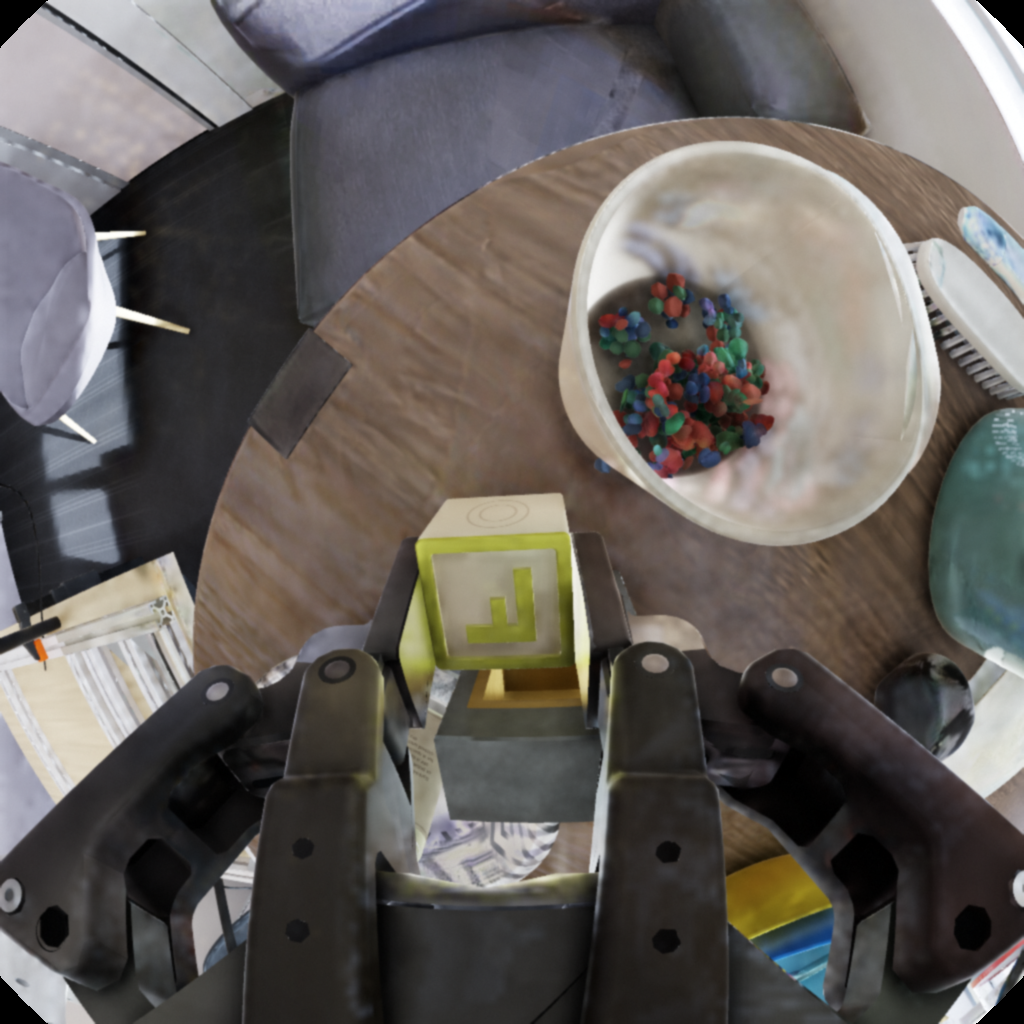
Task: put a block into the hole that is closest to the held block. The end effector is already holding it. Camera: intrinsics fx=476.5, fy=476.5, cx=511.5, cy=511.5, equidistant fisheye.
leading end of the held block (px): [509, 631]
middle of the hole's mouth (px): [551, 664]
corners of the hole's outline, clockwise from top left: [499, 639], [606, 634], [618, 696], [482, 700]
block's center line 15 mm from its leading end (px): [504, 573]
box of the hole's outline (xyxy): [482, 634, 618, 700]
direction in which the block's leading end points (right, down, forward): [0.07, 0.96, 0.28]
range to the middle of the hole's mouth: 12.0 cm
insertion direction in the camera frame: [0.07, 0.98, 0.17]
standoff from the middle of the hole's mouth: 11 mm
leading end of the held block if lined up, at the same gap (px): [549, 623]
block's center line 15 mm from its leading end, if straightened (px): [504, 570]
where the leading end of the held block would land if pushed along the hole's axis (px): [512, 674]
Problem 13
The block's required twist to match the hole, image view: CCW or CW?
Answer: CW
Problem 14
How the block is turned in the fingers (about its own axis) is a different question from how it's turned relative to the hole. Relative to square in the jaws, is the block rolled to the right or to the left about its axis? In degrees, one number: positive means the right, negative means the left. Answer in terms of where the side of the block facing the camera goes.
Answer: -2.5
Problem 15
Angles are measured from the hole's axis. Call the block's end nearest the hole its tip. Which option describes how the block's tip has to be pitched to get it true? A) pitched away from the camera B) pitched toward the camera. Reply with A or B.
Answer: B
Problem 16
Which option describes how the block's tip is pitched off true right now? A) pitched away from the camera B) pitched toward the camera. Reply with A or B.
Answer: A
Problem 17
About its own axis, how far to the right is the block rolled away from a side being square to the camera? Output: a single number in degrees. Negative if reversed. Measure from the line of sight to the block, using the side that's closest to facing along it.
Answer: -5.9
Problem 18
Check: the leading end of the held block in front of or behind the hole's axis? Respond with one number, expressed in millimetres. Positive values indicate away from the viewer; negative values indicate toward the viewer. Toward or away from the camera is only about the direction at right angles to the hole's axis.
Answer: -3
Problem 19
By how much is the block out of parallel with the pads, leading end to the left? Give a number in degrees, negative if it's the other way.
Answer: -0.9
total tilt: 6.2°
